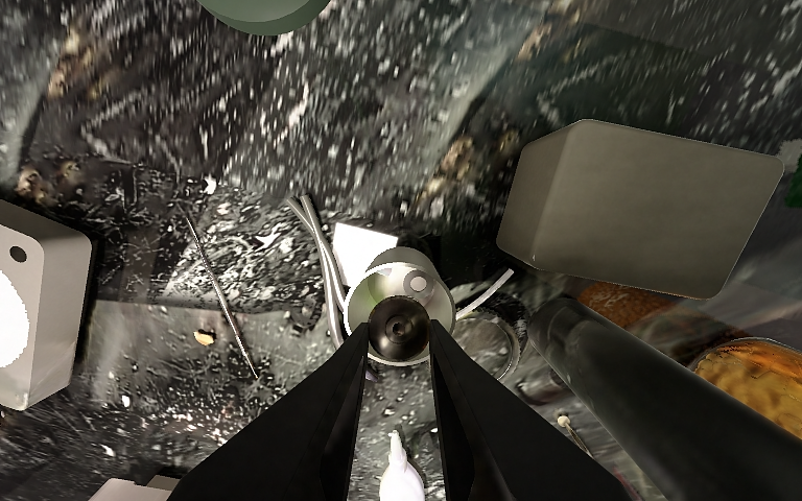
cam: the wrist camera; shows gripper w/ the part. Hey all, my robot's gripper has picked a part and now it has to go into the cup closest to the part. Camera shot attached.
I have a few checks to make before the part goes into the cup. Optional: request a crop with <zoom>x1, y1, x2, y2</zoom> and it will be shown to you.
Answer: <zoom>270, 200, 480, 410</zoom>
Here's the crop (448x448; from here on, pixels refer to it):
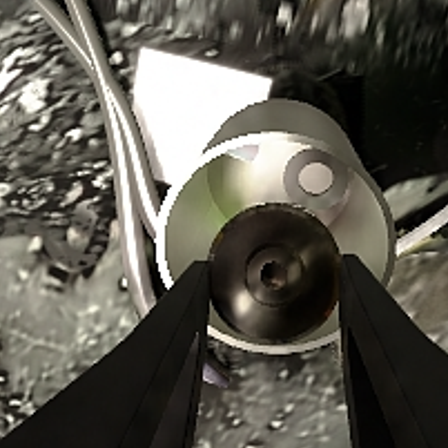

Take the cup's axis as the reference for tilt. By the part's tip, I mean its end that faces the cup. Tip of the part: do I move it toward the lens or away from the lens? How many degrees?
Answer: Toward the lens, 19°

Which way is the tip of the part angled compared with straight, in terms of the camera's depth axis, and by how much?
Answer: Away from the camera, 19°

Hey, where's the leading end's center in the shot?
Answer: [274, 269]

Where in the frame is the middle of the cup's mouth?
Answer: [275, 248]

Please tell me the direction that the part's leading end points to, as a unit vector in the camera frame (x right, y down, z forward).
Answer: [0.00, 0.12, 0.99]

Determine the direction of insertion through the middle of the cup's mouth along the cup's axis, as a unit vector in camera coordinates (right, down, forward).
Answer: [0.02, -0.22, 0.98]

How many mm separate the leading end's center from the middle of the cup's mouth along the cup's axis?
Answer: 8.8 mm

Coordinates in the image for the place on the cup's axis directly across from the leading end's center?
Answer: [274, 267]

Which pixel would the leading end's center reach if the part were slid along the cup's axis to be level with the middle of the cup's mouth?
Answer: [275, 250]

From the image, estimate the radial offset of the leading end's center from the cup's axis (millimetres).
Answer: 0.5 mm
